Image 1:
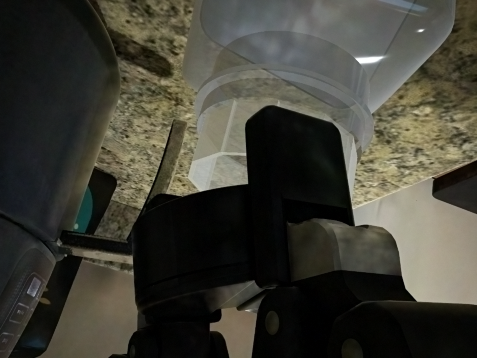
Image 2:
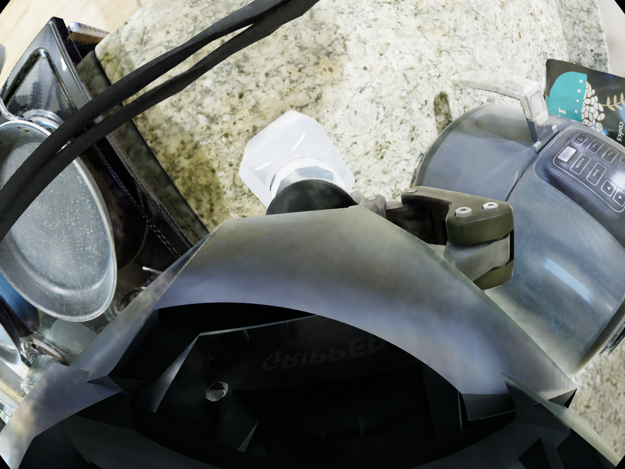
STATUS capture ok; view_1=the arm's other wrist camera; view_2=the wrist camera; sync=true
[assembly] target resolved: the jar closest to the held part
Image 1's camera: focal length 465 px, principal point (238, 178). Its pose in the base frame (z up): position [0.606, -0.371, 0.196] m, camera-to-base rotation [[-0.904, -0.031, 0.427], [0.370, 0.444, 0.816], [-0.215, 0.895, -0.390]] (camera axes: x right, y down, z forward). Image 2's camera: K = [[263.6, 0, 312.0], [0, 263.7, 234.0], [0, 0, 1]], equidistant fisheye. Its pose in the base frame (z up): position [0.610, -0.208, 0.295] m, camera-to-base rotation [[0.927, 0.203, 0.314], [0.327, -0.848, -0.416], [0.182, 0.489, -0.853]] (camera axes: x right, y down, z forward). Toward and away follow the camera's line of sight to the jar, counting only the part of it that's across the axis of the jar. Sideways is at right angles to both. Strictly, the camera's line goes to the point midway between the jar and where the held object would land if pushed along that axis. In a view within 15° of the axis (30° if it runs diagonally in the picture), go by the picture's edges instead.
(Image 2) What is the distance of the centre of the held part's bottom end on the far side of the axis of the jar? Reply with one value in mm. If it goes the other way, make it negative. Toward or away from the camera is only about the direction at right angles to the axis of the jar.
9.1

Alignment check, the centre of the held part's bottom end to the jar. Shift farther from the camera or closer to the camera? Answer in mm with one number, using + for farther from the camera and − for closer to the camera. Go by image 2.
-9.1

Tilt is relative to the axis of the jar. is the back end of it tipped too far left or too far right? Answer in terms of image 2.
left

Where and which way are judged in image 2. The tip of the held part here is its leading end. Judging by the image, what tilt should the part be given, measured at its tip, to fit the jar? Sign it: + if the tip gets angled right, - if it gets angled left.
-8°

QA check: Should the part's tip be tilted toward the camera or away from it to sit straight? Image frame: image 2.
The tip should be tilted 19° toward the camera.

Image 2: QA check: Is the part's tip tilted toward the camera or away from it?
The tip is tilted 19° away from the camera.

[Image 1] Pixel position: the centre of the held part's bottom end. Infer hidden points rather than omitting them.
(234, 220)

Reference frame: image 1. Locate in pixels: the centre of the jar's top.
(267, 192)

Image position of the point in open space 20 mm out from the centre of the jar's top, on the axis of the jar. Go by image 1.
(253, 259)

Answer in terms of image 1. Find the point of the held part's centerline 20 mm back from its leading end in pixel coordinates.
(245, 297)

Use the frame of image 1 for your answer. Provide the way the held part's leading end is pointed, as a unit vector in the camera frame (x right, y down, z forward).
[-0.14, -0.92, 0.37]

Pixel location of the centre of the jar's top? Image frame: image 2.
(309, 199)

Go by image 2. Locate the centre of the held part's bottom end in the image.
(314, 222)

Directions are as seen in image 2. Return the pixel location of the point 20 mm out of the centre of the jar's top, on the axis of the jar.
(316, 213)

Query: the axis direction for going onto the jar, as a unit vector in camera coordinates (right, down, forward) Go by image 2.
[-0.18, -0.49, 0.85]

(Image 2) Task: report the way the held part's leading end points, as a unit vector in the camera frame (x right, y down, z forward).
[0.07, -0.26, 0.96]

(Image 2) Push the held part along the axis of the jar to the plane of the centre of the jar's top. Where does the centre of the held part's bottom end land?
(311, 213)

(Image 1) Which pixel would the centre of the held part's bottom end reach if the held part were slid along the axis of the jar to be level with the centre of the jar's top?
(244, 178)

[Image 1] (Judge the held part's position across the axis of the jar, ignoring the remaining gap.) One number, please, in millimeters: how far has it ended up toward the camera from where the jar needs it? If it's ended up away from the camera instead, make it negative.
+6.2 mm

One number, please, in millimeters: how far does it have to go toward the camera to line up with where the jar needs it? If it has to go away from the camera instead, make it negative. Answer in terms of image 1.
-6.2 mm
